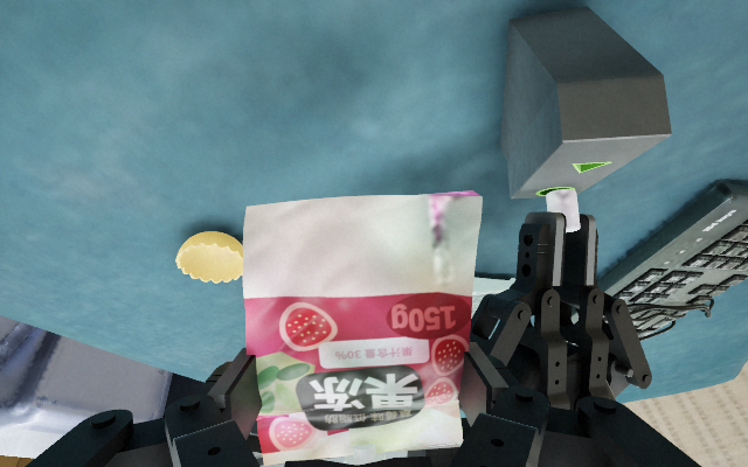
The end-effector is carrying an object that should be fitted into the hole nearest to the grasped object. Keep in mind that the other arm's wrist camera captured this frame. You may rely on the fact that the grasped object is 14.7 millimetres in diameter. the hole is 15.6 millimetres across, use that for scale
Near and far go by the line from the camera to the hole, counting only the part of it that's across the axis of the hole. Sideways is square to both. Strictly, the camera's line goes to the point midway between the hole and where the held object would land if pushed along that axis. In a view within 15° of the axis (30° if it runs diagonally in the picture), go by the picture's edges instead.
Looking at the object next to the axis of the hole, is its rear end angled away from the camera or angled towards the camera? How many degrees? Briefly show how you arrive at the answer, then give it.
If it were straight, the object would be seen about 77° from end-on
It's seen about 76° from end-on
Its rear end leans 77 - 76 = 1° towards the camera, so its leading end points away from the camera
=> Towards, 1 degree
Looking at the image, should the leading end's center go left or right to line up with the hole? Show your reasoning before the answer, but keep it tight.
Leading end at [560, 192], hole at [555, 191]
Gap along the axis ≈ 1.3 mm
Pushed straight in, it lands at [560, 190]
Its miss has a component of 5.6 px right
Scale that way ≈ 2.04 px/mm
Offset = 5.6 / 2.04 = 2.7 mm
=> Left
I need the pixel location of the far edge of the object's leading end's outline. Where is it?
[561, 195]
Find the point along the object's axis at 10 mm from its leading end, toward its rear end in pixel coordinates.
[562, 210]
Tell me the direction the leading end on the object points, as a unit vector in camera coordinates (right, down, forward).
[-0.02, -0.98, 0.18]
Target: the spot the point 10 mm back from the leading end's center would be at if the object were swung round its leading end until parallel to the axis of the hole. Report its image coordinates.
[562, 210]
